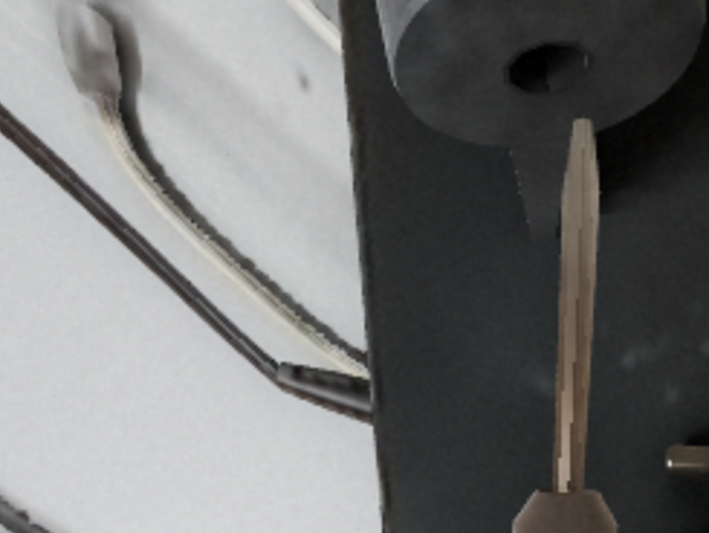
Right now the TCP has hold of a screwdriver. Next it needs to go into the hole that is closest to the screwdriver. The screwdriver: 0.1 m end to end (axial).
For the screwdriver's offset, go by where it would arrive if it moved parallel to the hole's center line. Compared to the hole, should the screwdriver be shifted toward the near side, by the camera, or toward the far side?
Toward the near side, 2 mm.
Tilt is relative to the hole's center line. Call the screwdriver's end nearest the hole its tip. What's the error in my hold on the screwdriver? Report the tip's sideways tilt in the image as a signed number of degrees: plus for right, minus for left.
10°
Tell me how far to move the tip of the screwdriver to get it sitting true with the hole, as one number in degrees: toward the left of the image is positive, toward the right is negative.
10°
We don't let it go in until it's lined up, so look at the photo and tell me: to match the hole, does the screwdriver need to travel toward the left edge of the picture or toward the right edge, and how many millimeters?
Toward the left edge, 3 mm
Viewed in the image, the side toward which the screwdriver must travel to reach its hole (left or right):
Left
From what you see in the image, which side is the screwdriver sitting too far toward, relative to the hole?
The right
